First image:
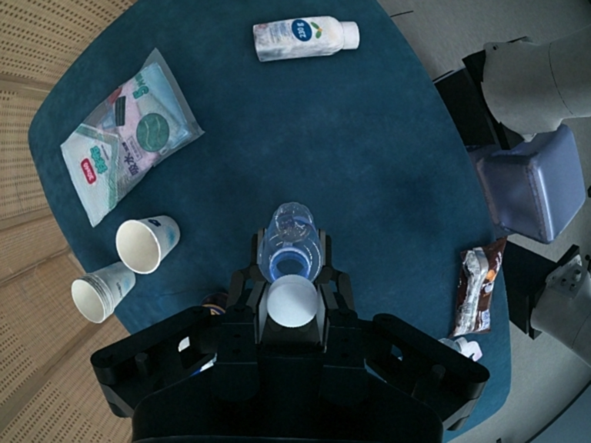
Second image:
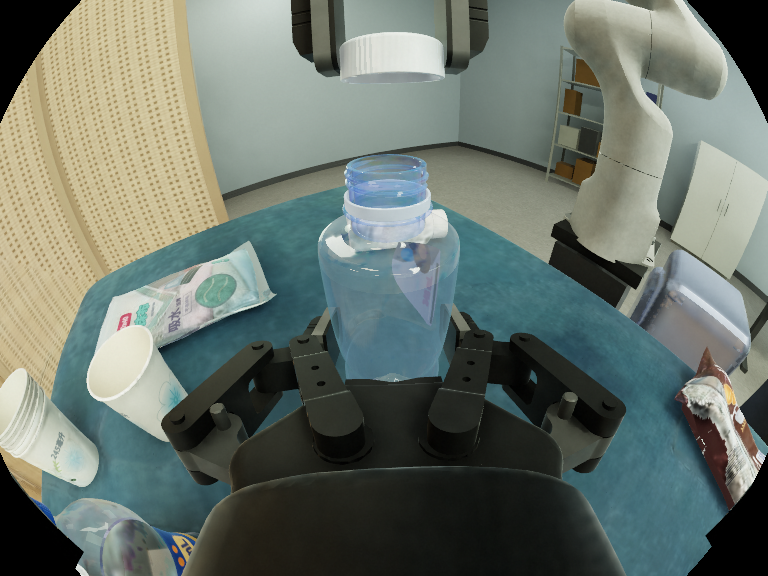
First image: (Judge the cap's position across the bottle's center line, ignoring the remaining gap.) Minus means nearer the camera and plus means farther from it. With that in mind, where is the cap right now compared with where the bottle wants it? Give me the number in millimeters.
+3.1 mm

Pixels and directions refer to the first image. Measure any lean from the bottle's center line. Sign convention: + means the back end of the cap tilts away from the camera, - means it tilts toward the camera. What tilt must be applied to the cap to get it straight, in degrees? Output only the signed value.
+4

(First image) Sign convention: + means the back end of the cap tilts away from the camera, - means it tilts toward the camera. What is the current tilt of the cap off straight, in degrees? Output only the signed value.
-4

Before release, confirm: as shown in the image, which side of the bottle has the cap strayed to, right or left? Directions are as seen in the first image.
Right

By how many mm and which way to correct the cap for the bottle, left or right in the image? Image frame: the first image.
2.9 mm left

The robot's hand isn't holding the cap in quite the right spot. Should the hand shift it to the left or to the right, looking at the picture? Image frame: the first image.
It should shift it to the left.
